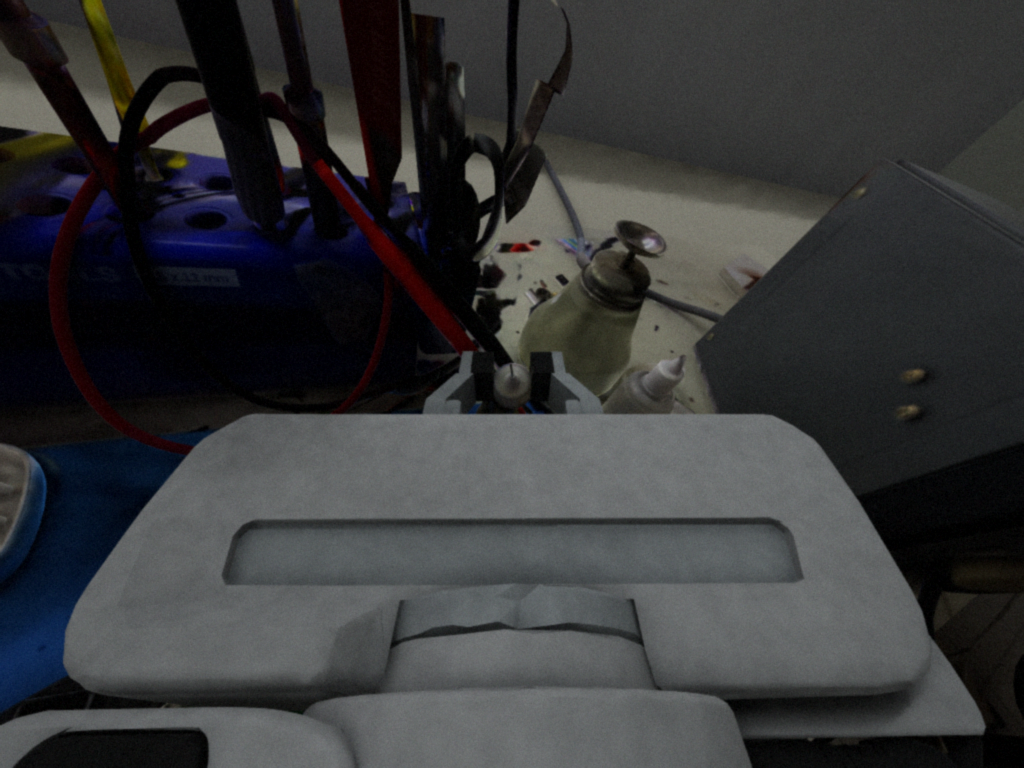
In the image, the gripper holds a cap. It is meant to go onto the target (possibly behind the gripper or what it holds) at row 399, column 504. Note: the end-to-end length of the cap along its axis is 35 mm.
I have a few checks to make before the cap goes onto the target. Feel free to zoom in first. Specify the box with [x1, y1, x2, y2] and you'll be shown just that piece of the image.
[460, 310, 580, 430]
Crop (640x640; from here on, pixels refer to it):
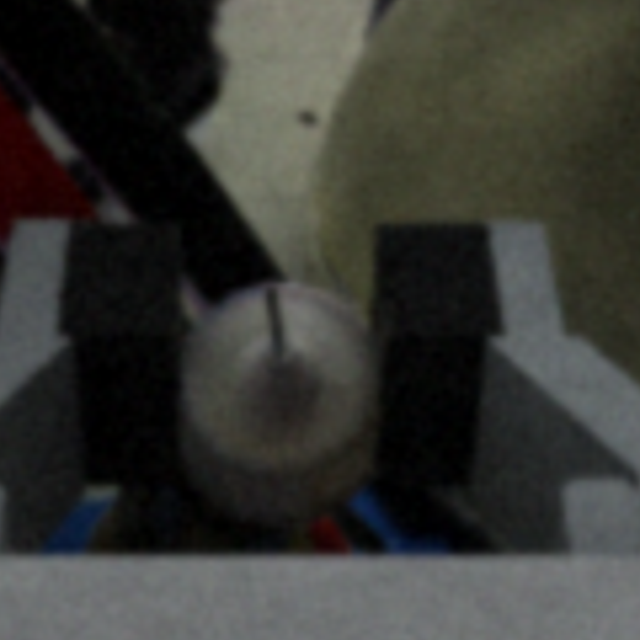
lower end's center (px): (278, 421)
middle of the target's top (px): (239, 477)
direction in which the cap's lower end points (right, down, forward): [-0.01, 0.30, 0.95]
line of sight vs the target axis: 37°
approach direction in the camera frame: [-0.26, 0.59, 0.77]
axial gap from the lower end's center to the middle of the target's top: 5 mm
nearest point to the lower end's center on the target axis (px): (253, 447)
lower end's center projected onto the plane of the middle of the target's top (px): (264, 451)
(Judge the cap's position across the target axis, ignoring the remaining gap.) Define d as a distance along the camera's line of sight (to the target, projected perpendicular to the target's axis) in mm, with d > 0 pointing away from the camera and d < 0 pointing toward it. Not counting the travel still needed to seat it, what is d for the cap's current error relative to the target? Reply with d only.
4
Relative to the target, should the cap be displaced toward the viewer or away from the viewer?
Toward the viewer
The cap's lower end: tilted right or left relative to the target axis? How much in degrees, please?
right, 7°
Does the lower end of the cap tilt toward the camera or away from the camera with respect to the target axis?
away
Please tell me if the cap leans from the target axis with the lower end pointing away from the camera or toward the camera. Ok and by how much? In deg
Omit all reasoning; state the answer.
away, 24°
